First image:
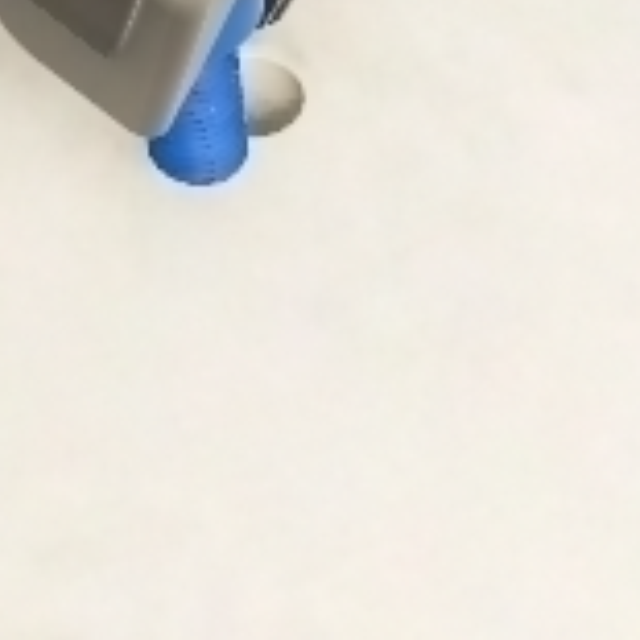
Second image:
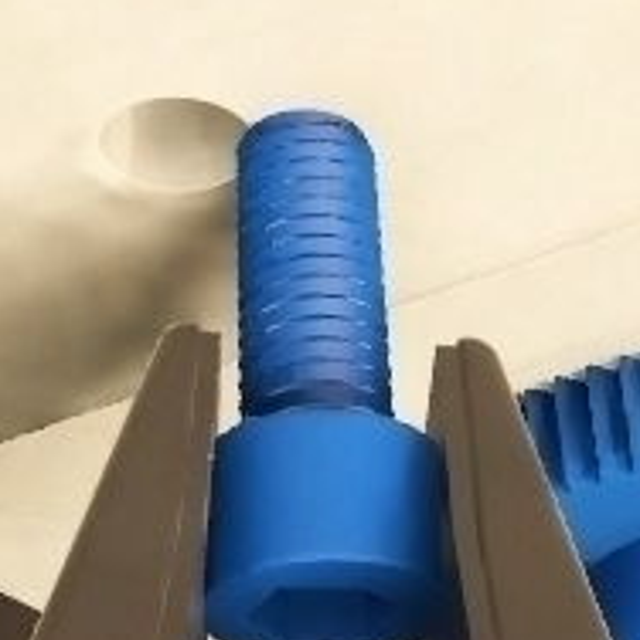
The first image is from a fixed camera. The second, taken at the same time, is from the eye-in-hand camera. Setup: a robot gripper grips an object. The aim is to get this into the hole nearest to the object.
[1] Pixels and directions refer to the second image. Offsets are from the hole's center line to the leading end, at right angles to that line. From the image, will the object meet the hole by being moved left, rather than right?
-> Yes
